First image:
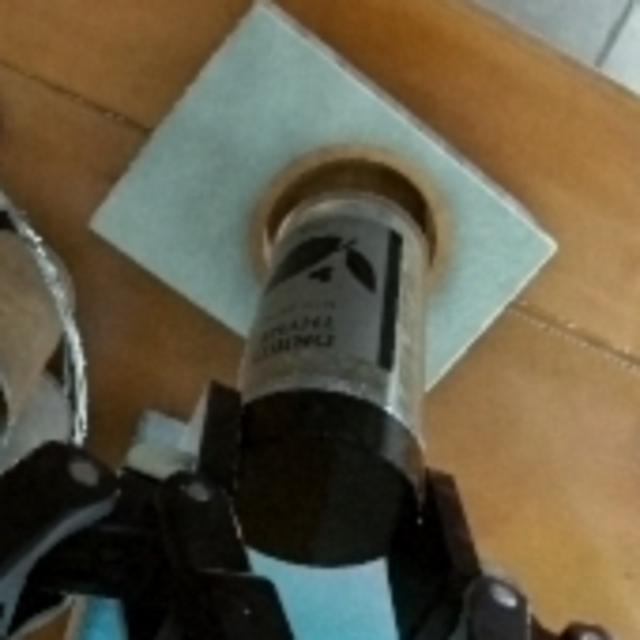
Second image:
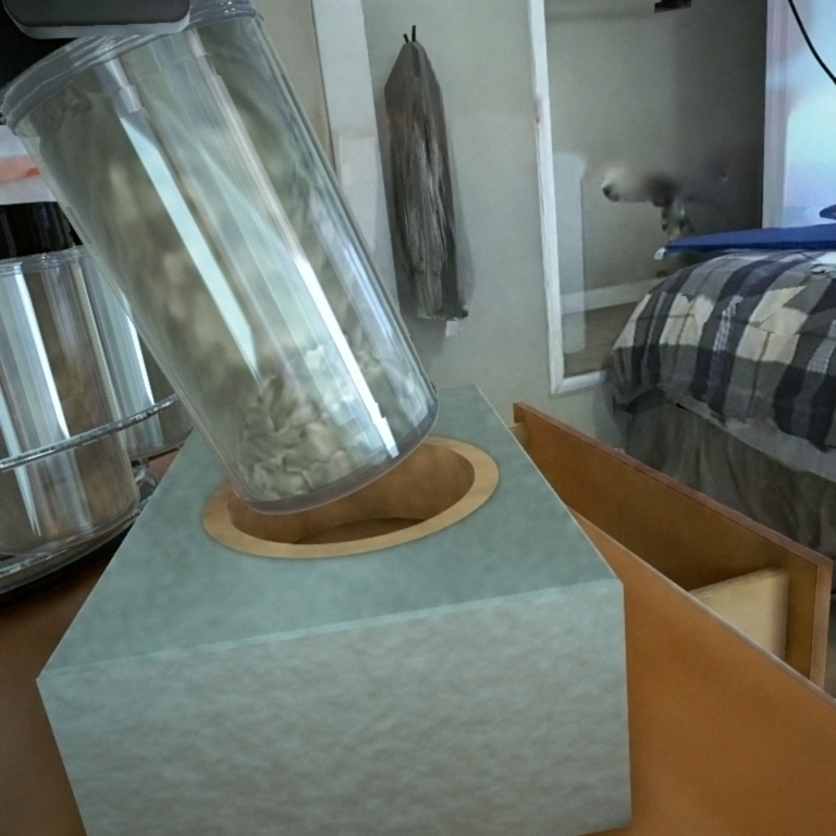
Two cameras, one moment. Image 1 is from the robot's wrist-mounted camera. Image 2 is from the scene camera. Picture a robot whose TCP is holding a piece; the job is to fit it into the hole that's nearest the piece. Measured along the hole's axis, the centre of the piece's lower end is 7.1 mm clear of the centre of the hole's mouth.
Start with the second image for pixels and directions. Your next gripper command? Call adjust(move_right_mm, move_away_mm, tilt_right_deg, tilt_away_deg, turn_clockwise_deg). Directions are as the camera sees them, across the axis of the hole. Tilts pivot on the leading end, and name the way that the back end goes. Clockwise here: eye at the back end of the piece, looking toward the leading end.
adjust(0.6, 0.1, 18, 2, 0)

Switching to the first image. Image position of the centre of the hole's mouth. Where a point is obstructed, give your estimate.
[350, 242]

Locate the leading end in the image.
[351, 252]

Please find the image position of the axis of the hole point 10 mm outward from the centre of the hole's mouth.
[353, 254]

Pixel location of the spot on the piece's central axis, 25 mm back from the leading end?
[343, 309]

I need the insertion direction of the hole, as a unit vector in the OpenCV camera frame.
[-0.08, -0.33, 0.94]

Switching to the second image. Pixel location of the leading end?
[343, 452]

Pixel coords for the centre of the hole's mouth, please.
[351, 484]

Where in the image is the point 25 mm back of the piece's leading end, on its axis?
[284, 341]

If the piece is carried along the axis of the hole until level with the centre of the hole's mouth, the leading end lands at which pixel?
[349, 485]

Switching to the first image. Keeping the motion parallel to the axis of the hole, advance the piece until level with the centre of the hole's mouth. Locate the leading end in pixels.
[349, 244]
